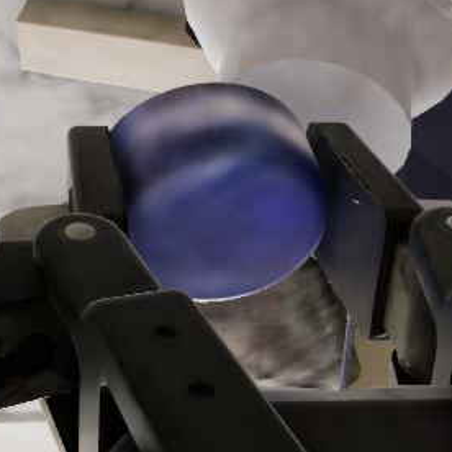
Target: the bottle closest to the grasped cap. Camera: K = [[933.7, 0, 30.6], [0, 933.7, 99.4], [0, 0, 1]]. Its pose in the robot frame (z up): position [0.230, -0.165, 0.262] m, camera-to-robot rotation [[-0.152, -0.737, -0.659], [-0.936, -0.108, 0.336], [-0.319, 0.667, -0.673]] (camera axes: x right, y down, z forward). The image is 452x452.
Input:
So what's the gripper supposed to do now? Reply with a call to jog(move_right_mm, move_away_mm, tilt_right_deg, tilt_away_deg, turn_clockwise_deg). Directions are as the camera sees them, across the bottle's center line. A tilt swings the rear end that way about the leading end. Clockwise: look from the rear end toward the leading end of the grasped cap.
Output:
jog(16.8, -2.5, -19, 7, 0)
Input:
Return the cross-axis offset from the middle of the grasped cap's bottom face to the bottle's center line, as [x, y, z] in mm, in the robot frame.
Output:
[0.0, -17.0, 0.0]
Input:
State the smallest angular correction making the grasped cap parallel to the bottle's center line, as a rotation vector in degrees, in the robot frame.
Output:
[-20, -4, 0]
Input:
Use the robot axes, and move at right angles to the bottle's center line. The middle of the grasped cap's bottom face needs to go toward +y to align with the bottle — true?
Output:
no
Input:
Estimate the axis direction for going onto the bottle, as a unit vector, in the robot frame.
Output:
[0.00, 0.00, -1.00]
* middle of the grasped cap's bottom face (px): (199, 166)
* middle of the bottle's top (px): (304, 134)
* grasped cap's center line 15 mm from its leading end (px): (213, 226)
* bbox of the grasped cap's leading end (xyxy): [94, 81, 306, 239]
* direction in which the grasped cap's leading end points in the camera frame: [-0.01, -0.62, 0.79]
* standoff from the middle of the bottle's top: 11 mm
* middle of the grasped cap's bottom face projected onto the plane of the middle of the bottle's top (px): (211, 123)
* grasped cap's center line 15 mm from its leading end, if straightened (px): (182, 229)
